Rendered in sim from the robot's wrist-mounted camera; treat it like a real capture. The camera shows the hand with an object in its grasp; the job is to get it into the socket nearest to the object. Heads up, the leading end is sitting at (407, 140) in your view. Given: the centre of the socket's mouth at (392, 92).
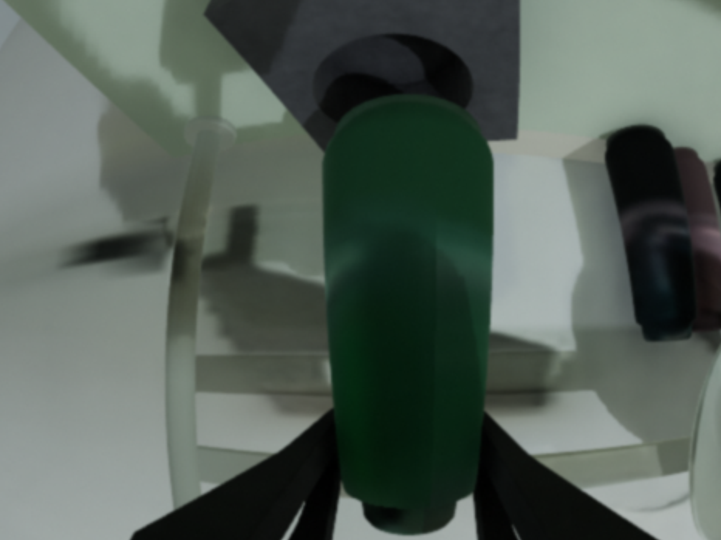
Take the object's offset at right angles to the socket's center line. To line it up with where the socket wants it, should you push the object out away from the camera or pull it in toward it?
Pull in
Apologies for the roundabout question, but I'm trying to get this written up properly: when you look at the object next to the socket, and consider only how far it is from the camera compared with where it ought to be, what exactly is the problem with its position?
It's too far from the camera
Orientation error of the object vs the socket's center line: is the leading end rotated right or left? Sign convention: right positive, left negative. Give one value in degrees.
0
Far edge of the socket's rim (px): (393, 136)
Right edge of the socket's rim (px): (472, 94)
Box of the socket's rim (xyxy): [312, 34, 473, 135]
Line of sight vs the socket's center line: 48 deg
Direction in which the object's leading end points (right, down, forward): [0.00, -1.00, 0.09]
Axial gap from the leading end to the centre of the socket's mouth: 19.5 mm
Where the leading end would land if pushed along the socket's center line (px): (407, 97)
